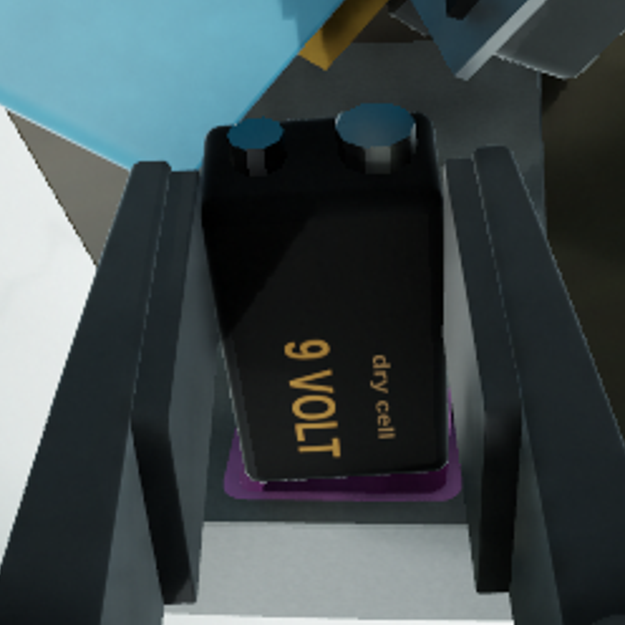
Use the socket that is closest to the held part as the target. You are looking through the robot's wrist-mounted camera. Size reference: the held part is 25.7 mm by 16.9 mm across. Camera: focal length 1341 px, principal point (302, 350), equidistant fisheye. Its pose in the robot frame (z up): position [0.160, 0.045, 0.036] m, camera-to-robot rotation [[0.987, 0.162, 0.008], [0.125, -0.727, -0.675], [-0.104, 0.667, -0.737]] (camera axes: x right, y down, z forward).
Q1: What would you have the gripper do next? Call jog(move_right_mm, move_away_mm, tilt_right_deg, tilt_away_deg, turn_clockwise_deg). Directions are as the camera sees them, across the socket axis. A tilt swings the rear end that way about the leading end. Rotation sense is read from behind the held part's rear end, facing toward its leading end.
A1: jog(-0.1, 0.0, -2, 4, 7)
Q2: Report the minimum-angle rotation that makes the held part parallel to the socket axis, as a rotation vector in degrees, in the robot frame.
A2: [-3, -1, 2]
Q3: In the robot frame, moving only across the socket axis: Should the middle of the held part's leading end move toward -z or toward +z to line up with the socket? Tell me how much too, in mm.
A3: 0.0 mm
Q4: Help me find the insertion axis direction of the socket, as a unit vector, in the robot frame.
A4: [0.25, -0.97, 0.00]
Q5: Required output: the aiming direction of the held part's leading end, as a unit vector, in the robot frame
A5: [0.21, -0.98, -0.06]
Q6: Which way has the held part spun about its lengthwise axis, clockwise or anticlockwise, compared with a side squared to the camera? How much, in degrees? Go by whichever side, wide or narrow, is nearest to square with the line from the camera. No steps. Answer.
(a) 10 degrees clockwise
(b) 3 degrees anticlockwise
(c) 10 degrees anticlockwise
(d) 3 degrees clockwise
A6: d
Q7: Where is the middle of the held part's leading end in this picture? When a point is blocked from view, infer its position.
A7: (346, 433)
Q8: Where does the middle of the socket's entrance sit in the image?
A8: (346, 441)
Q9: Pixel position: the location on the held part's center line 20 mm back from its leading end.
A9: (335, 321)
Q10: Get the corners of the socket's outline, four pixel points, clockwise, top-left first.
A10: (256, 394), (452, 394), (445, 493), (236, 491)
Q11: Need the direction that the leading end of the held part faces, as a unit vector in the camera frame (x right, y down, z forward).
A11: [0.09, 0.71, 0.70]
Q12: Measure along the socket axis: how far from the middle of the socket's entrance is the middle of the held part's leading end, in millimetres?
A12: 1.5 mm
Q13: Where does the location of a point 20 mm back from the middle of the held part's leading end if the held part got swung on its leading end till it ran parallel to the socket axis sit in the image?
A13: (329, 315)
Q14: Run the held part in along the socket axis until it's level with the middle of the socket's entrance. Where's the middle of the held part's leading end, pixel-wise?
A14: (347, 442)
